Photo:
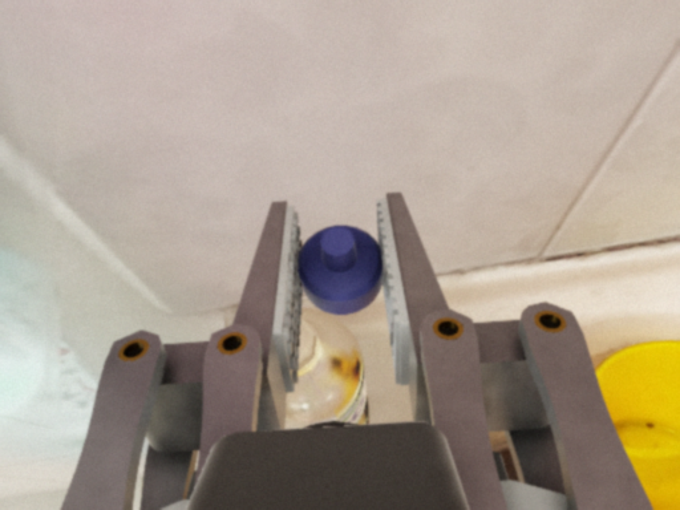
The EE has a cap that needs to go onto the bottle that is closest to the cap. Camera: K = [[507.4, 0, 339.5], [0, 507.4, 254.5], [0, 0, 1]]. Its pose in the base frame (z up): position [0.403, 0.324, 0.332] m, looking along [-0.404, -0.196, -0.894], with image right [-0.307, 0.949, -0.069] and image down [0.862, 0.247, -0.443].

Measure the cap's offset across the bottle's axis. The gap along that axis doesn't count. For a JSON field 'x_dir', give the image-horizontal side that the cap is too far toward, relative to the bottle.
right

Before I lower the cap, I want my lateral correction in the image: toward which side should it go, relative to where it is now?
The left.

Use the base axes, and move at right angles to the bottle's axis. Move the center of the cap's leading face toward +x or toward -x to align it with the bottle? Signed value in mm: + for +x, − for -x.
14.7

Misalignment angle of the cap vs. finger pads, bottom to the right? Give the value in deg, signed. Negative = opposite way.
0

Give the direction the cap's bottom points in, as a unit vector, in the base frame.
[0.03, 0.00, -1.00]

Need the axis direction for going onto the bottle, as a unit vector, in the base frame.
[0.00, 0.00, -1.00]

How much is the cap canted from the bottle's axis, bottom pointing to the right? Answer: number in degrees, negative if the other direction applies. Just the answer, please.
-1

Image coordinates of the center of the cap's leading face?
(342, 276)

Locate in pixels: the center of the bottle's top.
(288, 341)

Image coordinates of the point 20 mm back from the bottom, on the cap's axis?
(337, 244)

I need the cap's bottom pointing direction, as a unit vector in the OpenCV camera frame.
[0.06, 0.47, 0.88]

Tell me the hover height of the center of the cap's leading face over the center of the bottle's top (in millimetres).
38.8 mm

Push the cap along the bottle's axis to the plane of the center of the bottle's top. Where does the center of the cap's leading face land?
(348, 318)

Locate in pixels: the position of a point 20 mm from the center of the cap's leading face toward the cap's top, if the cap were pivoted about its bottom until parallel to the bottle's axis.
(337, 246)

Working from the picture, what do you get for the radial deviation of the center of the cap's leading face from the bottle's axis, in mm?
23.8 mm
